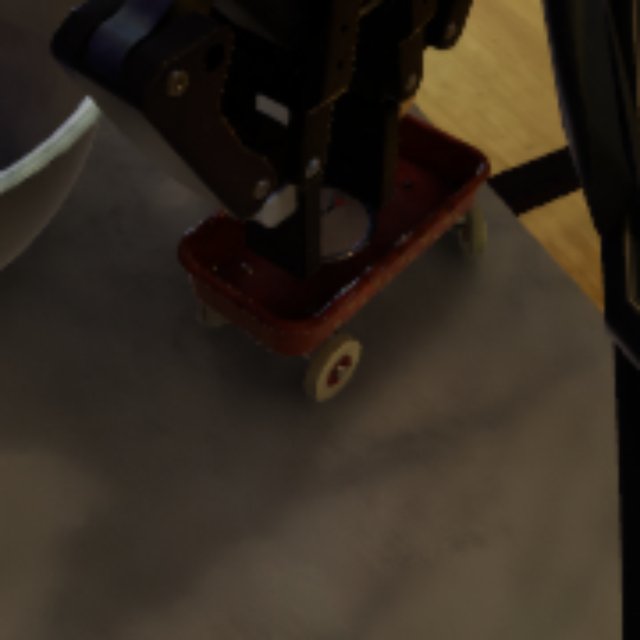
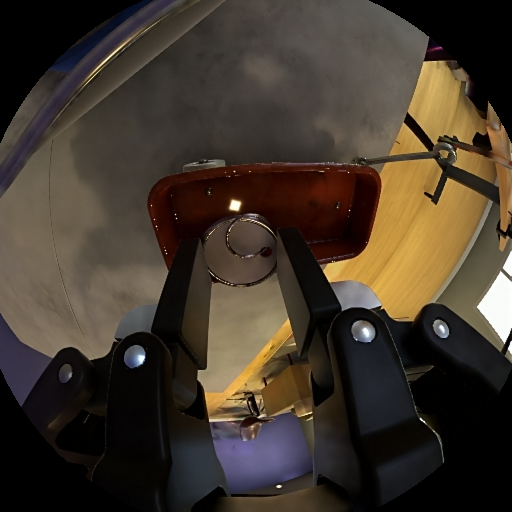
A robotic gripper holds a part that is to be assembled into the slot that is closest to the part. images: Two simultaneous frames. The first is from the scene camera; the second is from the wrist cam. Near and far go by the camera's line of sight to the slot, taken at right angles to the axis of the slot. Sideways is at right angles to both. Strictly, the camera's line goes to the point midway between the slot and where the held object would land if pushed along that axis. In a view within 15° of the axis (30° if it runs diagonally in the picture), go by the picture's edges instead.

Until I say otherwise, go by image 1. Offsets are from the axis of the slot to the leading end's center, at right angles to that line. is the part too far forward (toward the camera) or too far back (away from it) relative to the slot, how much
too far forward, 17 mm

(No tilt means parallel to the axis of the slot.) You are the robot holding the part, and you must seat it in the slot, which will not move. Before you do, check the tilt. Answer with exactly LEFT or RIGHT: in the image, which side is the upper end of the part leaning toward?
LEFT

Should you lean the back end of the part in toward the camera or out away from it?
away

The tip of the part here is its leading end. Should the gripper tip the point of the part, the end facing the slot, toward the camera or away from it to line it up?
Toward the camera

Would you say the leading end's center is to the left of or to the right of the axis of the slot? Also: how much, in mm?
6 mm left

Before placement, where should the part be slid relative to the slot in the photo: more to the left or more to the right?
It should be slid more to the right.
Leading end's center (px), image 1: (320, 223)
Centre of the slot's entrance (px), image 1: (344, 202)
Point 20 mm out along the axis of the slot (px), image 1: (348, 149)
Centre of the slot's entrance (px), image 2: (283, 225)
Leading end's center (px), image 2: (243, 251)
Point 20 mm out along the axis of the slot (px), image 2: (303, 253)
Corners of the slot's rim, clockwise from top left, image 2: (148, 189), (380, 174), (362, 253), (179, 285)
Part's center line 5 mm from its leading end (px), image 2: (243, 259)
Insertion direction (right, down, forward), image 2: [-0.20, -0.56, 0.80]
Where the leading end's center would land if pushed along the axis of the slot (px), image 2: (240, 242)
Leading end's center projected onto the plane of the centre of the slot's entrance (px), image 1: (319, 240)
